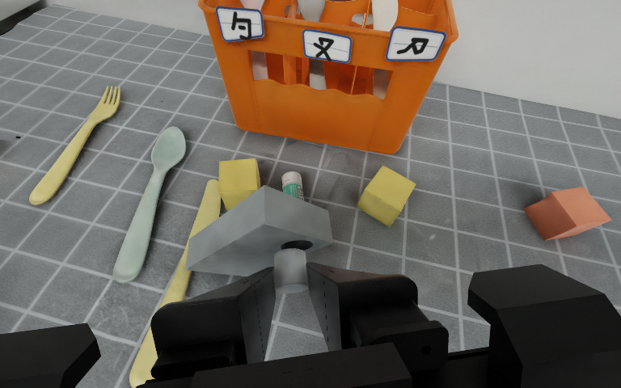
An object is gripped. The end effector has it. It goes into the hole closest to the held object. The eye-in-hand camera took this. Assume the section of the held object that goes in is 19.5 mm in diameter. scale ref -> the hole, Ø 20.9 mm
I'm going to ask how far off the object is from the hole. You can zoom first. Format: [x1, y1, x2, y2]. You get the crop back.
[230, 200, 330, 300]
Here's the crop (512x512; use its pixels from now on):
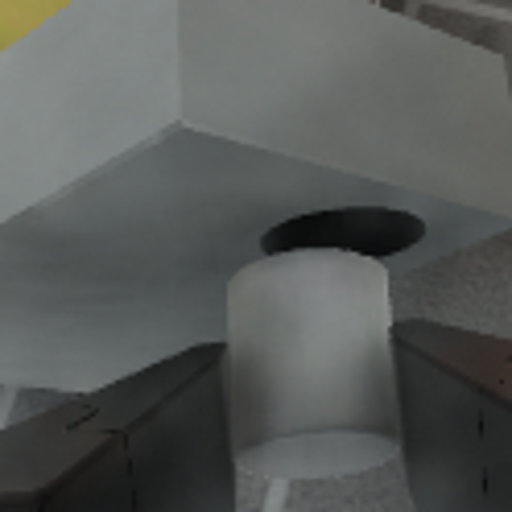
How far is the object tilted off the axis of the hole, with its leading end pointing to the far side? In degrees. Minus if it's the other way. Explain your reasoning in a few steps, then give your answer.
If it were straight, the object would be seen about 72° from end-on
It's seen about 67° from end-on
Its back end leans 72 - 67 = 5° to the near side, so its leading end points to the far side
Final answer: 5
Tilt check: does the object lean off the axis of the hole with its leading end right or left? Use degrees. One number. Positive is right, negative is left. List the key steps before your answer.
Leading end at [307, 281]
20 mm back along its center line: [315, 446]
If it were straight, that would be at [318, 450]
The difference has a component of 3.0 px left
At about 8.75 px/mm, that's 3.0 / 8.75 = 0.3 mm
Its back end leans asin(0.3 / 20) = 1° that way, so its leading end points right
Final answer: 1
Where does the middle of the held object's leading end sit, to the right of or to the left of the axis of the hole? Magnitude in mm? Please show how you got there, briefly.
Leading end at [307, 281], hole at [343, 237]
Gap along the axis ≈ 5.1 mm
Pushed straight in, it lands at [305, 241]
Its miss has a component of 38.5 px left
Scale that way ≈ 8.0 px/mm
Offset = 38.5 / 8.0 = 4.8 mm
Final answer: left, 4.8 mm
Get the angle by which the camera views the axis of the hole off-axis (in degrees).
71°
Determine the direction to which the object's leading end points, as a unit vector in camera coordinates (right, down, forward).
[-0.09, -0.80, 0.59]
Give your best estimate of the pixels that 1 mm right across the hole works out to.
8.0
